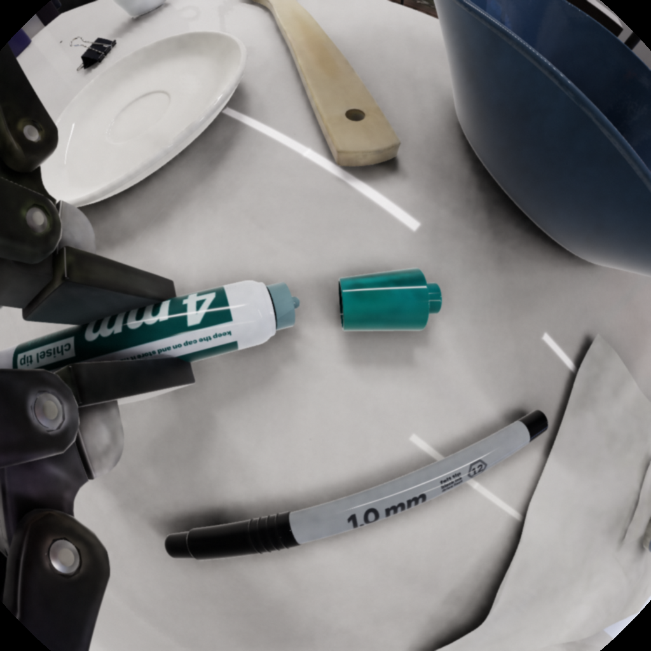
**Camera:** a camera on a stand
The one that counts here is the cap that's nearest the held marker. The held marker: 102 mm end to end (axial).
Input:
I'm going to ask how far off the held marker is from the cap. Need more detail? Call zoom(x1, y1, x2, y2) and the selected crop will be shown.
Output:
zoom(130, 140, 400, 410)
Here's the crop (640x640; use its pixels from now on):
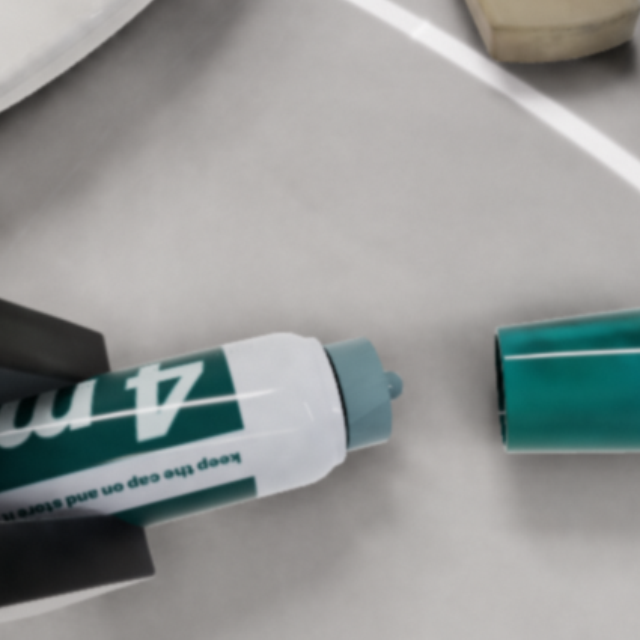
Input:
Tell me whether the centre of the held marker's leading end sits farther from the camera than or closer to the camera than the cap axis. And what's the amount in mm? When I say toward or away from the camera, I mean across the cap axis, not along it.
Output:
Hard to tell from this view: probably between 7.0 mm closer and 7.0 mm farther. I'd look again from closer, or from another side.
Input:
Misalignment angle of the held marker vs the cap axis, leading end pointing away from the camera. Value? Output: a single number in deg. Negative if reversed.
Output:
+23
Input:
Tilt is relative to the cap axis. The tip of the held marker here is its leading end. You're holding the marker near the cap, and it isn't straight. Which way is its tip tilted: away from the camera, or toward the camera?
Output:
away
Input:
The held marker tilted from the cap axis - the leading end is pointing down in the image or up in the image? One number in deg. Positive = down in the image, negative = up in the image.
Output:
-8
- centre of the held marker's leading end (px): (402, 382)
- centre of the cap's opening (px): (500, 389)
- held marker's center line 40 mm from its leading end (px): (65, 465)
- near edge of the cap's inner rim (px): (504, 390)
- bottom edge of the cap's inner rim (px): (504, 447)
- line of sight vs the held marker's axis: 72°
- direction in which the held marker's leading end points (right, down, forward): [0.90, -0.24, 0.37]
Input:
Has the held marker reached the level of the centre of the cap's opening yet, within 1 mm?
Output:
no
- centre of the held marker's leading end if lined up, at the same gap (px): (403, 397)
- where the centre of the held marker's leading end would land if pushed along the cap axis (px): (498, 375)
